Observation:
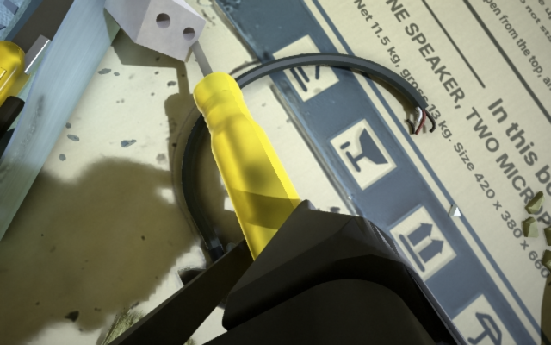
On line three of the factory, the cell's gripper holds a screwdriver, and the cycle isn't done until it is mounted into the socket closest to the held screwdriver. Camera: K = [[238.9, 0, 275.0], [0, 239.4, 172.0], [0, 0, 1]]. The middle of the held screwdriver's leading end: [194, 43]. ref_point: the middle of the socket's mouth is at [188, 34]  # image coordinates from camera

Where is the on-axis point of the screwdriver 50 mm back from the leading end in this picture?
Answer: [217, 94]
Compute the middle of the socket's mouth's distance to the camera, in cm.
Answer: 18.5 cm
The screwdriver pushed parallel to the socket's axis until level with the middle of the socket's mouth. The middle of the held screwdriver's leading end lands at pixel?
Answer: [191, 40]
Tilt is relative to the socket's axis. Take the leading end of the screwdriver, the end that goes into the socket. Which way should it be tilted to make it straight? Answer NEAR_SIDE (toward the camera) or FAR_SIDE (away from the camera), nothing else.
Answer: NEAR_SIDE
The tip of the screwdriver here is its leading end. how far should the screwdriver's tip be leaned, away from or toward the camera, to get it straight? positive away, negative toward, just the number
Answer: -9°
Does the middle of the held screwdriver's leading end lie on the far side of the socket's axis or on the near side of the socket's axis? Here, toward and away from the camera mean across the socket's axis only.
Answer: far side
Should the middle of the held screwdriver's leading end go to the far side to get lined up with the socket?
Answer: no
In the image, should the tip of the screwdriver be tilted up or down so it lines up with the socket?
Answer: down
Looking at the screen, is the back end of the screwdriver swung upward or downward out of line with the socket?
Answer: downward
